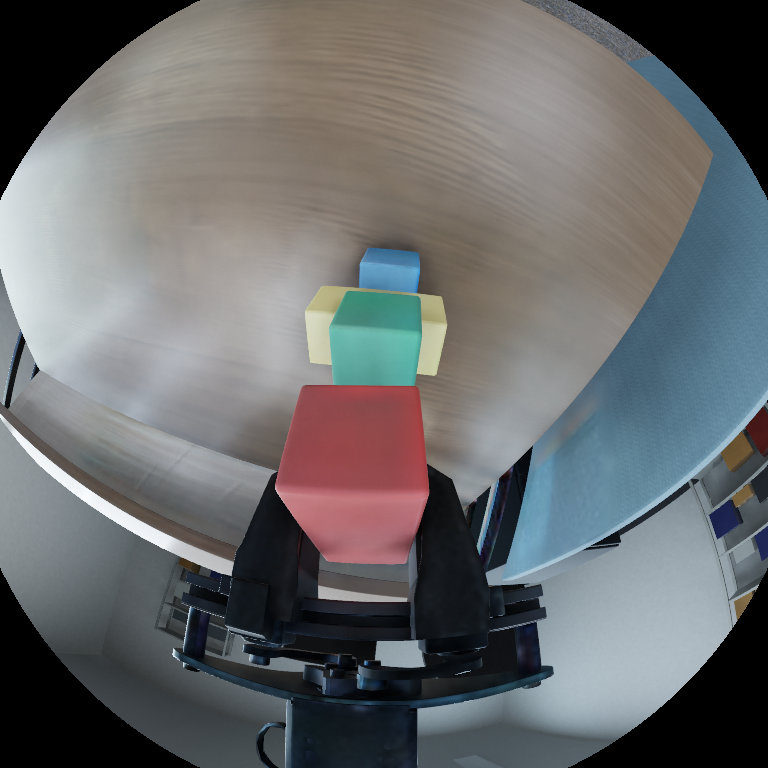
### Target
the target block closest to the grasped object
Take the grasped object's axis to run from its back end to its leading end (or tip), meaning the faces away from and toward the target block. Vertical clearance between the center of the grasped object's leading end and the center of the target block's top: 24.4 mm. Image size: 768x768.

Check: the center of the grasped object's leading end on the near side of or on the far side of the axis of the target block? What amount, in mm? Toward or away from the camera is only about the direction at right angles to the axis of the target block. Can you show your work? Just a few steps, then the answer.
Leading end at (365, 453), target block at (372, 399)
Gap along the axis ≈ 24.4 mm
Pushed straight on, it lands at (373, 399)
Its miss has a component of 0.2 px to the near side
Scale that way ≈ 1.87 px/mm
Offset = 0.2 / 1.87 = 0.1 mm
Final answer: 0.1 mm to the near side
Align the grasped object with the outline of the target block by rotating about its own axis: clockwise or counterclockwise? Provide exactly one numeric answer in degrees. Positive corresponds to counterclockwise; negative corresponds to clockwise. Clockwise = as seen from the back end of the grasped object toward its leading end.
-3
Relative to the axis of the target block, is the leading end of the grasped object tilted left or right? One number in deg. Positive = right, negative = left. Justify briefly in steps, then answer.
Leading end at (365, 453)
20 mm back along its center line: (361, 510)
If it were straight, that would be at (356, 509)
The difference has a component of 5.7 px right
At about 3.55 px/mm, that's 5.7 / 3.55 = 1.6 mm
Its back end leans asin(1.6 / 20) = 5° that way, so its leading end points left
Final answer: -5
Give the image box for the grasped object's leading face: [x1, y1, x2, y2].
[300, 382, 419, 494]
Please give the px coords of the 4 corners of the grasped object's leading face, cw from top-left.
(300, 382), (419, 383), (405, 494), (332, 492)
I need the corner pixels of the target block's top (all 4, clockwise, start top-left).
(327, 326), (423, 333), (404, 450), (338, 443)
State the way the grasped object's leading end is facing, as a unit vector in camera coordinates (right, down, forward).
[0.01, -0.68, 0.73]
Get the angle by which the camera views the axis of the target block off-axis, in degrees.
45
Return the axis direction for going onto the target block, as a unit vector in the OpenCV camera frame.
[0.09, -0.66, 0.74]
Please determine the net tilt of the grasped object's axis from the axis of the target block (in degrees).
5
